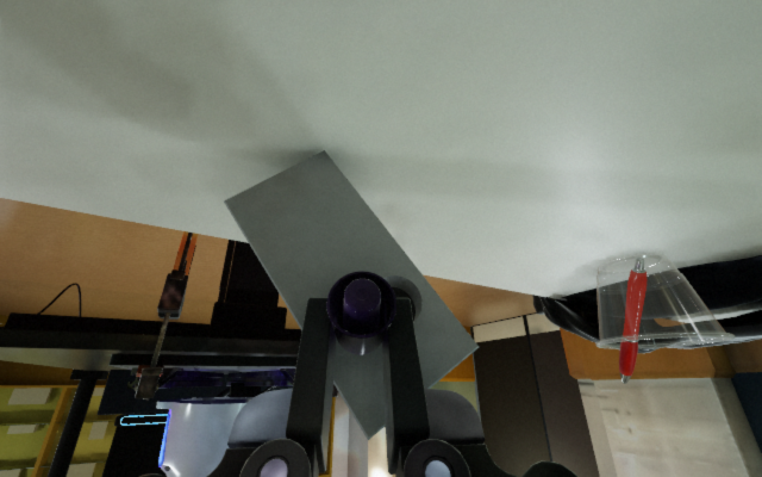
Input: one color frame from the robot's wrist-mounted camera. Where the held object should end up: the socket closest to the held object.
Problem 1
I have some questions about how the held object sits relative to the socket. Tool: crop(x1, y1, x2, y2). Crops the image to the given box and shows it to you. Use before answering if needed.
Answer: crop(250, 250, 460, 460)
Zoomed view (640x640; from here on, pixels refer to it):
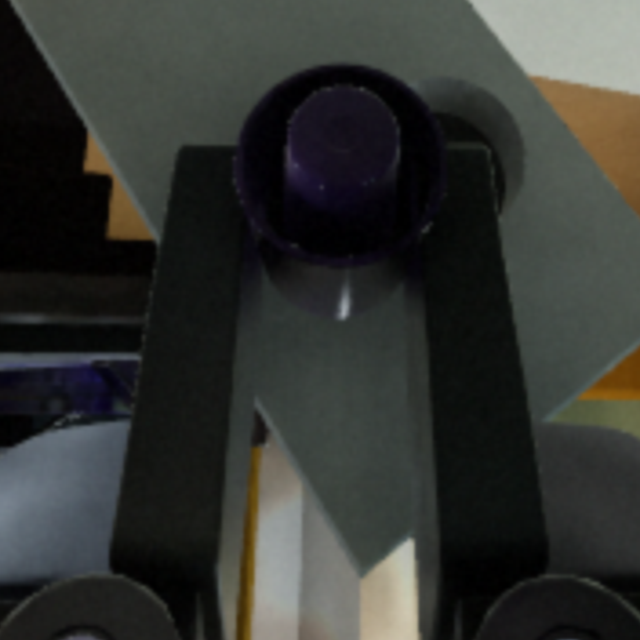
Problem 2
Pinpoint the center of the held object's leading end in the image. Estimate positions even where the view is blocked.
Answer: [337, 240]
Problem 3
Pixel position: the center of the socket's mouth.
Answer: [444, 155]
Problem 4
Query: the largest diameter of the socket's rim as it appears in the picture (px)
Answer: 165
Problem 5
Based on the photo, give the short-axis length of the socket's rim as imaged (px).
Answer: 158
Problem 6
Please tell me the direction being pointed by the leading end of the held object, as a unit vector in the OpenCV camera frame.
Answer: [-0.07, 0.53, 0.84]
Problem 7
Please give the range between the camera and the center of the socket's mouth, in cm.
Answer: 13.8 cm
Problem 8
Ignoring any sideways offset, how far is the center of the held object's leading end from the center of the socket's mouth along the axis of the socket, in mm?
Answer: Can't tell exactly from nearly end-on: about 17 to 32 mm. A side view would help.
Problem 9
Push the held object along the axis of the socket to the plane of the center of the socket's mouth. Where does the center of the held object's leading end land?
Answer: [336, 270]
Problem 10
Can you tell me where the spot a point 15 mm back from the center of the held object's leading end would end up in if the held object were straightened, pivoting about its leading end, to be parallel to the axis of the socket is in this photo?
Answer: [338, 215]
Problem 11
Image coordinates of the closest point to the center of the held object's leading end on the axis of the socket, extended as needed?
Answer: [466, 104]
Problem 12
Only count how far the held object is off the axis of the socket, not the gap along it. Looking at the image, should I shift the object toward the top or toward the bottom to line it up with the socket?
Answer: Shift it toward the top of the image.
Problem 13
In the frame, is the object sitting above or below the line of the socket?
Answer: Below
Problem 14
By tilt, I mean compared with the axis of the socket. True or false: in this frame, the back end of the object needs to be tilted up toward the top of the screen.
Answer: False
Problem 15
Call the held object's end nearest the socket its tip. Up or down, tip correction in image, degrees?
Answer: Up 7.9°
